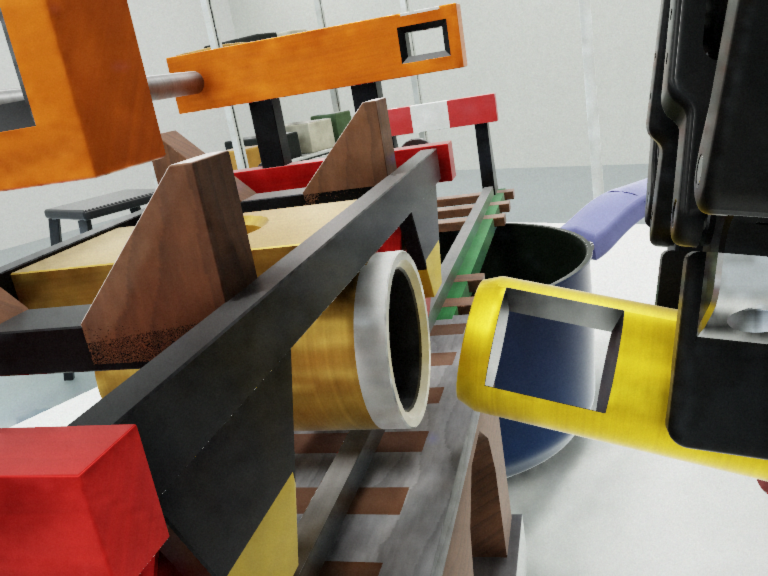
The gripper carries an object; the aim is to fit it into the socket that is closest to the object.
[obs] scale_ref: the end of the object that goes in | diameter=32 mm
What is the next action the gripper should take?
Tilt the object's back end 15 degrees toward the top of the picture and 2 degrees nearer to the camera, pivoting on its leading end. Move the object 1.1 mm toward the top of the picture and 5.8 mm nearer to the camera. Then guide it straight in.
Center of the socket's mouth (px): [409, 337]
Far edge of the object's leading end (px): [477, 338]
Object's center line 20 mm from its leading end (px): [556, 357]
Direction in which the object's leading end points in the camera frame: [-0.95, -0.19, 0.24]
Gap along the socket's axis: 13.3 mm
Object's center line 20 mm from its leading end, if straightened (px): [558, 335]
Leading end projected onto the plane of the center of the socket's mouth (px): [415, 341]
